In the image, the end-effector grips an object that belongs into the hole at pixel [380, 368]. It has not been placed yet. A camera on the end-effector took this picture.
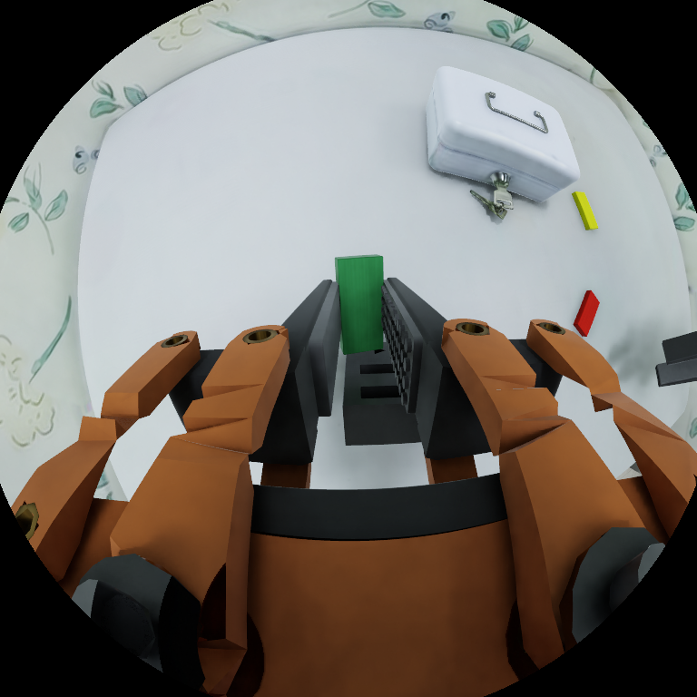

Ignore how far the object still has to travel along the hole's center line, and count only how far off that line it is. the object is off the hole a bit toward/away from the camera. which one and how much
away, 3 mm
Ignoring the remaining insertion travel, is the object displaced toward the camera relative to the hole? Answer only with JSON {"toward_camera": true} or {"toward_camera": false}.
{"toward_camera": false}
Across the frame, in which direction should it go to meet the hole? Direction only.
right
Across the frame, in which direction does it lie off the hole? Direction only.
left
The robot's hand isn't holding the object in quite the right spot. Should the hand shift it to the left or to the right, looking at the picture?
It should shift it to the right.
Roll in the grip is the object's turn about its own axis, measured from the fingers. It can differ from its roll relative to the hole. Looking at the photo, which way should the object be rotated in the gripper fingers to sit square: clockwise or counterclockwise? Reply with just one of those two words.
clockwise
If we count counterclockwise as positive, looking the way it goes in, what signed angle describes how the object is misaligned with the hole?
15°
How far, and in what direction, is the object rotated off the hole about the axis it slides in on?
15 degrees counterclockwise
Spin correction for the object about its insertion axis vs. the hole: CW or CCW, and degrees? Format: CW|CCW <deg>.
CW 15
